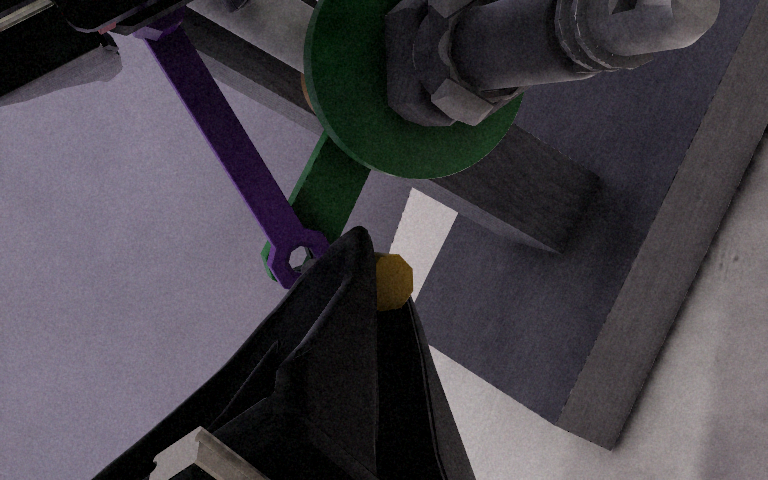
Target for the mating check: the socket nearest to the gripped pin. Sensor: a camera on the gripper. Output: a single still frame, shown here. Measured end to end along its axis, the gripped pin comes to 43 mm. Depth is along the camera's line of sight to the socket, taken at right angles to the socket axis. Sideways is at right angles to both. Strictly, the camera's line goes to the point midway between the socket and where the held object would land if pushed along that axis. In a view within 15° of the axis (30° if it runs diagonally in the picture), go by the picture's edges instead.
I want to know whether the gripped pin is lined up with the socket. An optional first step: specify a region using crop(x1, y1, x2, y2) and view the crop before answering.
crop(270, 220, 370, 320)
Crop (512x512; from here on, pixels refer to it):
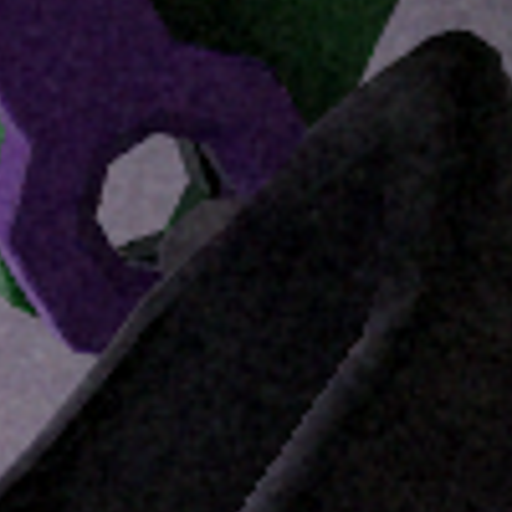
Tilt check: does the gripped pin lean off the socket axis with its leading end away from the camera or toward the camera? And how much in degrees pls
Unclear from this view: probably between 36 degrees toward and 3 degrees toward. A closer look or another angle would help.
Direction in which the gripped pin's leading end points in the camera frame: [-0.56, -0.04, 0.83]
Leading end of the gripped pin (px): (177, 253)
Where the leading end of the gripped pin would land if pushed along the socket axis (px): (159, 242)
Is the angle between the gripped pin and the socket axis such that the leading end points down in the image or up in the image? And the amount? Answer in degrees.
Unclear from this view: somewhere between 1 degree down and 34 degrees down. A closer look or another angle would help.
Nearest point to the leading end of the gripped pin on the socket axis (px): (191, 218)
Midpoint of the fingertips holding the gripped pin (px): (367, 359)
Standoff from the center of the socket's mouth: 4.0 mm
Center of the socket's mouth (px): (172, 208)
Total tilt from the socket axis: 14 degrees
